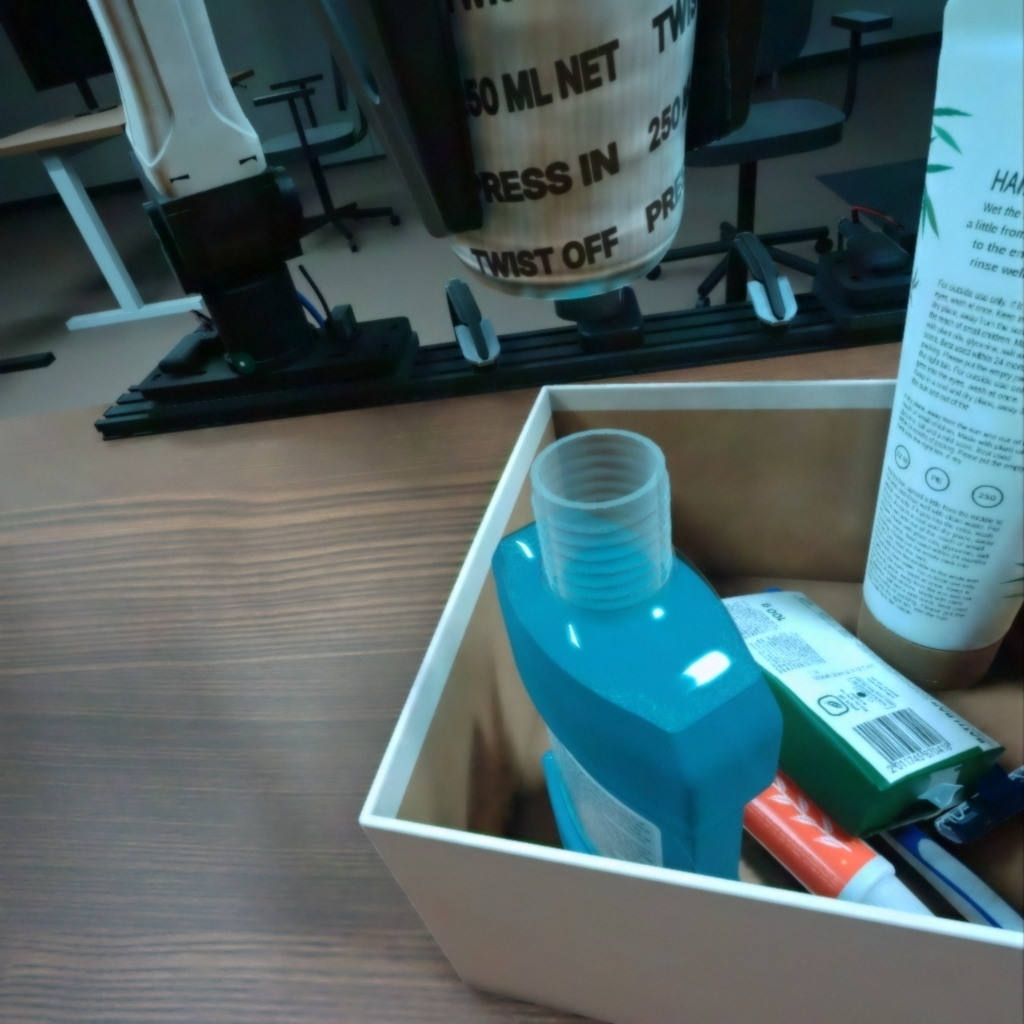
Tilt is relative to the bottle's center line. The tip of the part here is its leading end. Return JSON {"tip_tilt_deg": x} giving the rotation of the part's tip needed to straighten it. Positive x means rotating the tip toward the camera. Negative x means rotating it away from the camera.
{"tip_tilt_deg": 11}
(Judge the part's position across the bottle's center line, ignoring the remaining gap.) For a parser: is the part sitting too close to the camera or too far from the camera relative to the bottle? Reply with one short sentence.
It is too far from the camera.
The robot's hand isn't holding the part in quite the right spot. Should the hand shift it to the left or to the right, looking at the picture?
It should shift it to the right.
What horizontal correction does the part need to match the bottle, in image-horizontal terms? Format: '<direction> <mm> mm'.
right 1.2 mm
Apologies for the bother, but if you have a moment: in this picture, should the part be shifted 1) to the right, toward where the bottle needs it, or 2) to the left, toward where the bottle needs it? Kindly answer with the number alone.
1
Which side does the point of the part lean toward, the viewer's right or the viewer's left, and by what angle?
The viewer's left, 4°
